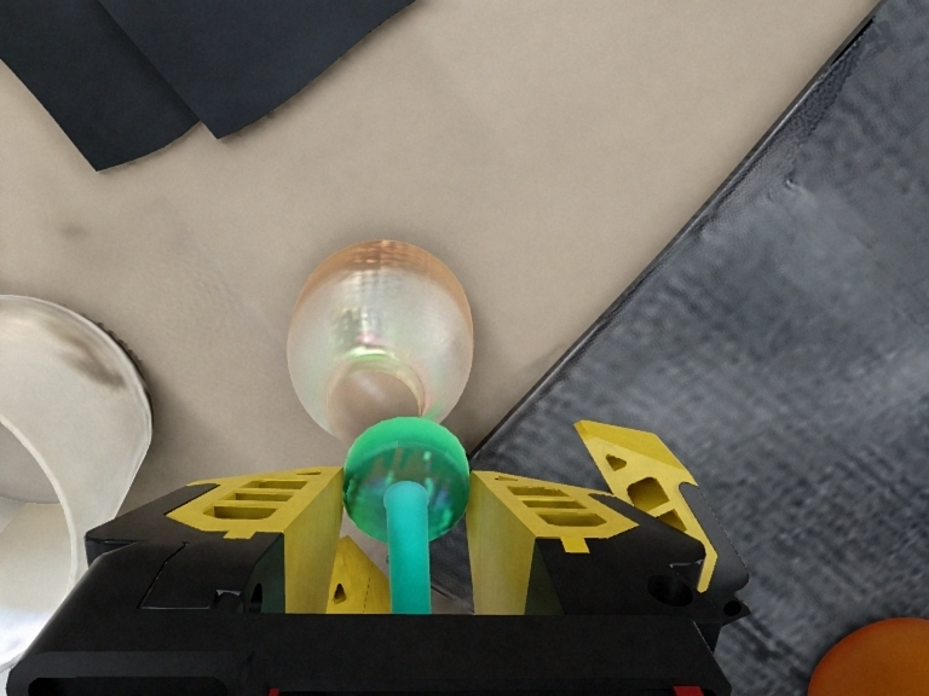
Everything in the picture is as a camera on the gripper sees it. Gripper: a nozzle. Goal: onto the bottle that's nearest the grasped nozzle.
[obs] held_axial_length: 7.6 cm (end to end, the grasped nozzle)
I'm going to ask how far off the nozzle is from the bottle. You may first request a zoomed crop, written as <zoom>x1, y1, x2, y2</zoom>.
<zoom>230, 320, 570, 660</zoom>
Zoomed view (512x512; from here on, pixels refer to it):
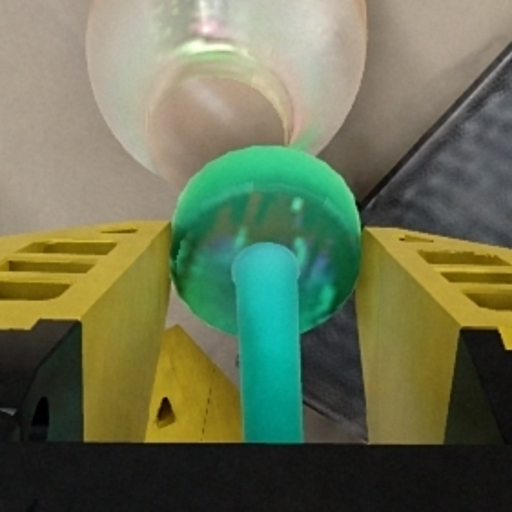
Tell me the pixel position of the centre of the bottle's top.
(217, 140)
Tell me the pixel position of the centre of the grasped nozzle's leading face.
(266, 224)
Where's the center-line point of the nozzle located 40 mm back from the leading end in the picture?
(263, 398)
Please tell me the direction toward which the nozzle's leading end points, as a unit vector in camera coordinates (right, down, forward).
[-0.08, -0.39, 0.92]
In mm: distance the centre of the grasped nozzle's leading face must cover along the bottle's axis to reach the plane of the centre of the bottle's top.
8.6 mm
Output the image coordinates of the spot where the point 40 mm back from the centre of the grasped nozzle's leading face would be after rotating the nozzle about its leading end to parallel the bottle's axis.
(269, 380)
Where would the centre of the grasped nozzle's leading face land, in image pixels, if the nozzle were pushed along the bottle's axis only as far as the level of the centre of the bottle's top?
(266, 199)
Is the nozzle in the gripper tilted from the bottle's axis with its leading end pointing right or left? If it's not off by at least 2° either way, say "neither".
neither
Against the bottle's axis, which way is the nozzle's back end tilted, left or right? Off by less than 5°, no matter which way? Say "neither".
neither
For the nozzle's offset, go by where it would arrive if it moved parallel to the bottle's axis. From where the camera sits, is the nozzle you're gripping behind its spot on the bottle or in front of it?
Behind
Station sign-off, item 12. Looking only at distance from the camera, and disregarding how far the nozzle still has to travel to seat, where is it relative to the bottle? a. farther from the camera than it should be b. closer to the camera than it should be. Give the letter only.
a
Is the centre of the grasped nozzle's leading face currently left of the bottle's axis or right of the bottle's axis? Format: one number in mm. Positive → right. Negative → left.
9.2
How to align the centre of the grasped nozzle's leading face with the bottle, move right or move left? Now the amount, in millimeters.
Left, 9.2 mm
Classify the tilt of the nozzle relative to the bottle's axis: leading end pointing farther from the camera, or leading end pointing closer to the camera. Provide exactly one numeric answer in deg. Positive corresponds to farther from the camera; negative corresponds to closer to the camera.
-4.3
